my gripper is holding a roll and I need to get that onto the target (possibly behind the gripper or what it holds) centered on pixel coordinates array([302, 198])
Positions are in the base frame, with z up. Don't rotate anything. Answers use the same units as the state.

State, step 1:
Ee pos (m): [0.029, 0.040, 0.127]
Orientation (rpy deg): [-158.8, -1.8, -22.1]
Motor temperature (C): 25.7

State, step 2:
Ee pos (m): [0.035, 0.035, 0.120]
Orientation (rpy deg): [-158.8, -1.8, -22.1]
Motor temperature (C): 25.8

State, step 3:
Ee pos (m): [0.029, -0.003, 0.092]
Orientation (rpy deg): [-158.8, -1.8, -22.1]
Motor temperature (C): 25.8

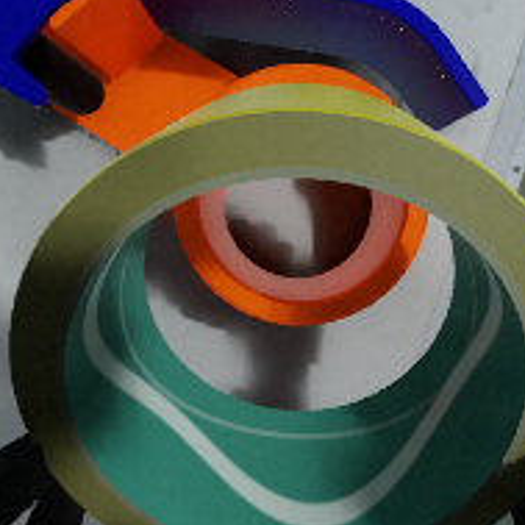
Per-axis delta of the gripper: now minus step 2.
[-0.006, -0.038, -0.028]
